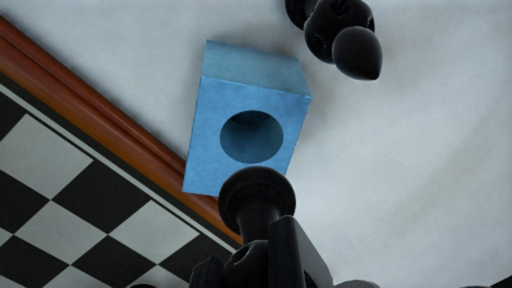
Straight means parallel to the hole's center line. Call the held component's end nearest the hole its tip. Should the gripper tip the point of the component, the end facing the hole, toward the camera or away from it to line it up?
Toward the camera
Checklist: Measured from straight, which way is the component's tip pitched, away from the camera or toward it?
The tip is pitched 11° away from the camera.
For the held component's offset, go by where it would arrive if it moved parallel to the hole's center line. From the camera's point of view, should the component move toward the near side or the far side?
Toward the far side.
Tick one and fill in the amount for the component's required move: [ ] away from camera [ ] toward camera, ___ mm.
Away from camera, 4.4 mm
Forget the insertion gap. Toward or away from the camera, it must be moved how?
Away from the camera
